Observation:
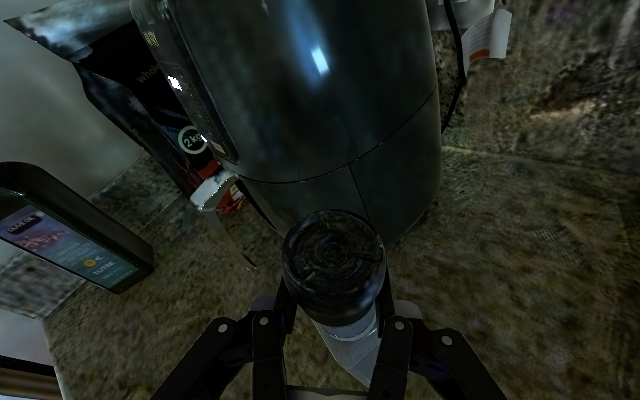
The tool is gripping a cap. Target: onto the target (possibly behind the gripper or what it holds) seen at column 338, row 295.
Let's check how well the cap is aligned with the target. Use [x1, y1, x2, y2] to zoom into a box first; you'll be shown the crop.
[250, 220, 430, 400]
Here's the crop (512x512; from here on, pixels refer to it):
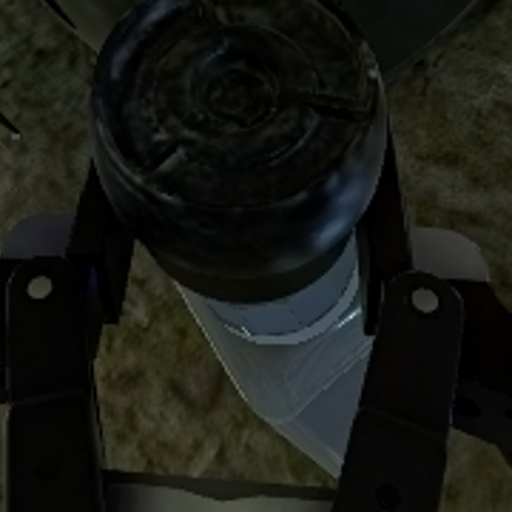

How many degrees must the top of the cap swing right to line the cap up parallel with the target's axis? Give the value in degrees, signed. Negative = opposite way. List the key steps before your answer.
Lower end at (244, 189)
30 mm back along its center line: (238, 112)
If it were straight, that would be at (201, 120)
The difference has a component of 36.0 px right
At about 5.37 px/mm, that's 36.0 / 5.37 = 6.7 mm
Its top leans asin(6.7 / 30) = 13° that way, so its lower end points left
So: -13

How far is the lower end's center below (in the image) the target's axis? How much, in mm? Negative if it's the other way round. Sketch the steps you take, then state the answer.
Lower end at (244, 189), target at (252, 215)
Gap along the axis ≈ 21.2 mm
Pushed straight on, it lands at (268, 227)
Its miss has a component of 13.9 px down in the image
Scale that way ≈ 4.28 px/mm
Offset = 13.9 / 4.28 = 3.2 mm
So: 3.2

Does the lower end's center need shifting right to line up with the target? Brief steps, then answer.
Lower end at (244, 189), target at (252, 215)
Gap along the axis ≈ 21.2 mm
Pushed straight on, it lands at (268, 227)
Its miss has a component of 15.3 px right
Scale that way ≈ 4.25 px/mm
Offset = 15.3 / 4.25 = 3.6 mm
So: no

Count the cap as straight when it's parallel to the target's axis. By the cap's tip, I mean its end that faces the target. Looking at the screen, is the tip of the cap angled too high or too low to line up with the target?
Too low
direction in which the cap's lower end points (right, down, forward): [0.08, 0.69, 0.72]
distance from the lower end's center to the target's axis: 4.9 mm
